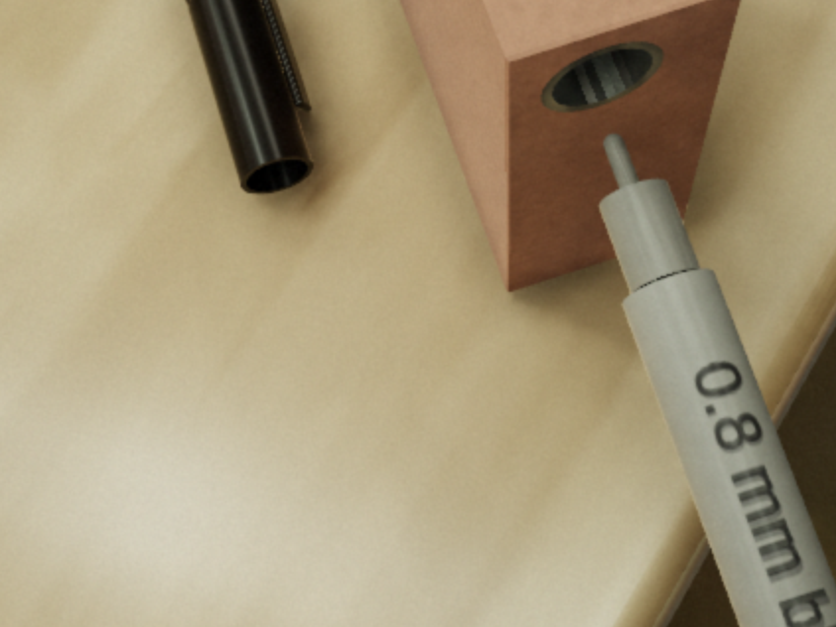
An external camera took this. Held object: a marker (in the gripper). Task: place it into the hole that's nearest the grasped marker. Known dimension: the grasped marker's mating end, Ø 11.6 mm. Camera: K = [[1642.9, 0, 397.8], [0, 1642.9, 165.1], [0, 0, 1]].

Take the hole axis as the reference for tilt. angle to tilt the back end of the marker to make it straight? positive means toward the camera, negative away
+3.9°
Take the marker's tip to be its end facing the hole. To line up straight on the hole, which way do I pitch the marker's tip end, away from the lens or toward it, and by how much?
Away from the lens, 3.9°
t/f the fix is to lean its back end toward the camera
true
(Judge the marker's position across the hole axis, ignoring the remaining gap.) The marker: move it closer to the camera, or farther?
Closer
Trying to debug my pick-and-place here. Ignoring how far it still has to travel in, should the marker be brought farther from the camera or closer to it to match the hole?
Closer
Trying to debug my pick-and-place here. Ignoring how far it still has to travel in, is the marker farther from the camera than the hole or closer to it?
Farther
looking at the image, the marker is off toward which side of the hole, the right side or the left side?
the left side
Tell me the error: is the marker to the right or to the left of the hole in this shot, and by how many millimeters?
To the left, 2 millimeters
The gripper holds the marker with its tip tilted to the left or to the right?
The tip is tilted to the right.
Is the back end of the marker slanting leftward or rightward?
It slants leftward.
